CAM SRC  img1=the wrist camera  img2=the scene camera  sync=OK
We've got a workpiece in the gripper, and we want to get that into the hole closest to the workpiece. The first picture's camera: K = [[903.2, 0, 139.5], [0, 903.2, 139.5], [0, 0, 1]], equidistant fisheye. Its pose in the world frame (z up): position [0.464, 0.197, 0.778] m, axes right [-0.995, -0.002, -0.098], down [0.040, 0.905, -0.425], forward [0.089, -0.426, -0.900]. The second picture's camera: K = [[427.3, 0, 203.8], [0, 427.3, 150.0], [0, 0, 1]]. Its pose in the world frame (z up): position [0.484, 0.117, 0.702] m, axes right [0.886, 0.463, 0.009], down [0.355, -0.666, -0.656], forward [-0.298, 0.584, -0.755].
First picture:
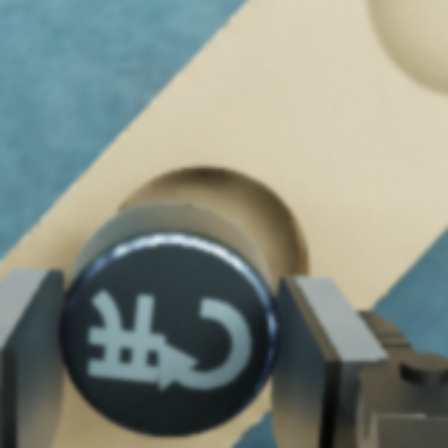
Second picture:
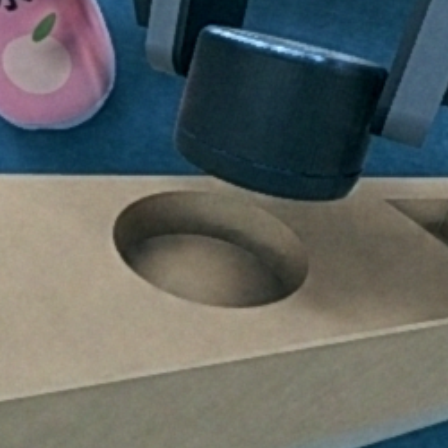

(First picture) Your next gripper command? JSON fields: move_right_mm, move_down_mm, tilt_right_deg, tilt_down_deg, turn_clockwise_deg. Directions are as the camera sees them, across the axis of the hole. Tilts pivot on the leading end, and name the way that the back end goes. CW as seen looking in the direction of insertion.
{"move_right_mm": 5.7, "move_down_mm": -0.3, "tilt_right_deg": 1, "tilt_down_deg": -3, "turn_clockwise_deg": 0}
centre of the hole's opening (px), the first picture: [203, 273]
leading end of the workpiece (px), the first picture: [170, 299]
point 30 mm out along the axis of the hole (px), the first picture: [212, 318]
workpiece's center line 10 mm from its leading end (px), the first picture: [170, 320]
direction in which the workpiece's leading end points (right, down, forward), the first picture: [0.04, -0.11, 0.99]
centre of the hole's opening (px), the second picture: [212, 237]
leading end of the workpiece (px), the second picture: [262, 159]
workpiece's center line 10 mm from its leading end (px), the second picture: [278, 101]
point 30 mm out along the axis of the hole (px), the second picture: [246, 80]
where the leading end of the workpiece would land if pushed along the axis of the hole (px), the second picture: [240, 248]
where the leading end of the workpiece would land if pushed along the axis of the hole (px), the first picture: [169, 274]
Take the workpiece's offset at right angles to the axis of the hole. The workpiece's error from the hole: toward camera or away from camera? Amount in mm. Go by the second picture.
Toward camera, 1 mm.
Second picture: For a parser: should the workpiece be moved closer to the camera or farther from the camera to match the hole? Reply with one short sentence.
It should be moved farther from the camera.
